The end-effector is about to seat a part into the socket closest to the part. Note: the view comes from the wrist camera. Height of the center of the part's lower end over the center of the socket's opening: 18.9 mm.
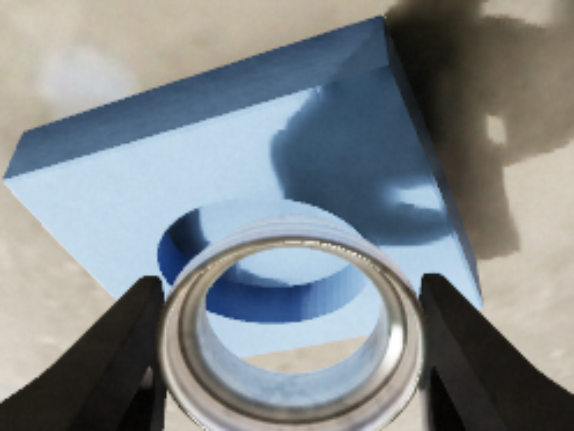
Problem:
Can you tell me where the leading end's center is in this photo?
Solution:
[292, 301]
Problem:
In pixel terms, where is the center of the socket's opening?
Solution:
[264, 268]
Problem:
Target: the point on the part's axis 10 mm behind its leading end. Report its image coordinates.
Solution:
[292, 332]
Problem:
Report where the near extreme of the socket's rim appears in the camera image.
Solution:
[265, 197]
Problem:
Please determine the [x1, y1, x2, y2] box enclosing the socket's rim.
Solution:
[157, 197, 371, 323]
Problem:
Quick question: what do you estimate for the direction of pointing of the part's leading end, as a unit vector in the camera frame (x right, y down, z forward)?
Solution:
[0.02, -0.20, 0.98]
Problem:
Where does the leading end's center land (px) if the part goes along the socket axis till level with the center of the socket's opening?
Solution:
[295, 218]
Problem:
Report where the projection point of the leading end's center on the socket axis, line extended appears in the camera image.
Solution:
[258, 347]
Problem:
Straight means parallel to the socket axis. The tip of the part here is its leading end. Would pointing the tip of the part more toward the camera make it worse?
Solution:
No
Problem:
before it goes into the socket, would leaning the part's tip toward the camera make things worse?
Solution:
no
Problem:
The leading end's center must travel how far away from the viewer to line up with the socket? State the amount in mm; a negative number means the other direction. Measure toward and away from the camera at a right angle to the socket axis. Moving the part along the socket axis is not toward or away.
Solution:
16.8
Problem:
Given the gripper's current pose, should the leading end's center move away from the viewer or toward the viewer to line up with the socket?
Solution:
Away
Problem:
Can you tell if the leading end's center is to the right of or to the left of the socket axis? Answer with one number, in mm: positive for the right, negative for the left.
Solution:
5.7
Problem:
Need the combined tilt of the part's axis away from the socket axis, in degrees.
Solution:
26.7
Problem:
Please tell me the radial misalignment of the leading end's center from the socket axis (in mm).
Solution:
17.7
